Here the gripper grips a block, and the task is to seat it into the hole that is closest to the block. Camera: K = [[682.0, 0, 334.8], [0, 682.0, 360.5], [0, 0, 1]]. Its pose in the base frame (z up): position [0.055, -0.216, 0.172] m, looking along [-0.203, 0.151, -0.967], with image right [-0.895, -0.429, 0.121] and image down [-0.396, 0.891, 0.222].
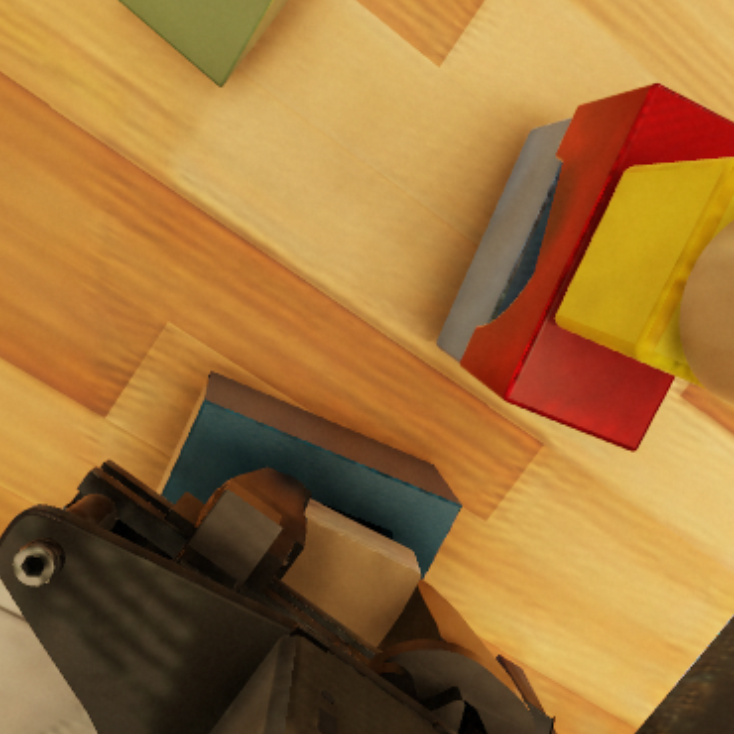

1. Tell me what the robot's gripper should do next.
Swing the block's tail end 6 deg right and 10 deg to the far side, pivoting on its leading end. Turn it 2 deg counterclockwise, as seen from its tail end. Shift the block 4.5 mm left and 1.1 mm to the near side. Then guide it straight in.
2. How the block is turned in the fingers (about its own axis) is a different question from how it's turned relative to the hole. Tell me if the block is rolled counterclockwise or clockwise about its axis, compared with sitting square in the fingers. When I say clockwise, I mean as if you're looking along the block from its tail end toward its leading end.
counterclockwise
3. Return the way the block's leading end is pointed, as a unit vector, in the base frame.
[-0.18, 0.09, -0.98]
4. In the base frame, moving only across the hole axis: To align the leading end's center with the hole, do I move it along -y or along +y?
+y
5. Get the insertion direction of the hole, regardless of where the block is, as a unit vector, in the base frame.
[0.00, 0.00, -1.00]
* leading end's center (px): (329, 578)
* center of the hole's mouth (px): (306, 566)
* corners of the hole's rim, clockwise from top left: (273, 484), (395, 532), (338, 642), (217, 600)
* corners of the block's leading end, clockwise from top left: (300, 492), (416, 552), (356, 663), (241, 605)
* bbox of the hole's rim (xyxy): [217, 484, 395, 642]
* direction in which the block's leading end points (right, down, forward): [0.01, -0.07, 1.00]
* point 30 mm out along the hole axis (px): (319, 646)
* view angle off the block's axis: 22 deg
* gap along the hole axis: 5.5 mm
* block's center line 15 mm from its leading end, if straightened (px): (337, 617)
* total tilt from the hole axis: 12 deg
